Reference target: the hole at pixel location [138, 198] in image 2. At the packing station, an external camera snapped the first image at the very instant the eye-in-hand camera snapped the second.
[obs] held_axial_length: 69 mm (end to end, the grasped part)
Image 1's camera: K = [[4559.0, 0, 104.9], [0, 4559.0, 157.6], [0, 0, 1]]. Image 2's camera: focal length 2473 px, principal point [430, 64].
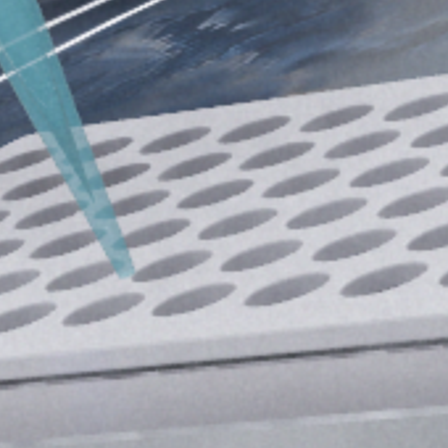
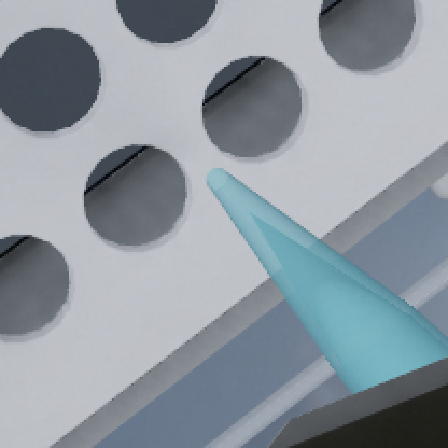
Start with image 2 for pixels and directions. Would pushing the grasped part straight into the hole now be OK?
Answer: No. Tilt the grasped part's tail end 7 degrees to the left and 8 degrees toward the top of the picture, pivoting on its leading end. Move the grasped part 5.0 mm to the left and 1.9 mm toward the bottom of the picture. Then push it straight in.
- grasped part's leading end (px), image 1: [127, 274]
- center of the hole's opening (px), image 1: [103, 308]
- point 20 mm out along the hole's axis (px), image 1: [34, 98]
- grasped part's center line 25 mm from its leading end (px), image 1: [15, 28]
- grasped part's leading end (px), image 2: [216, 178]
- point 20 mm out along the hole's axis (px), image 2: [191, 264]
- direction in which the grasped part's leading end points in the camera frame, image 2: [-0.40, -0.28, 0.87]
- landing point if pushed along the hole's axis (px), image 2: [207, 168]
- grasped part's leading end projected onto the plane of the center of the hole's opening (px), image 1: [138, 309]

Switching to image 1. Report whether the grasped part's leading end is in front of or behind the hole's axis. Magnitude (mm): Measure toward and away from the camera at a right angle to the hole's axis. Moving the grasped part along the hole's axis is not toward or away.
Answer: in front, 4.5 mm
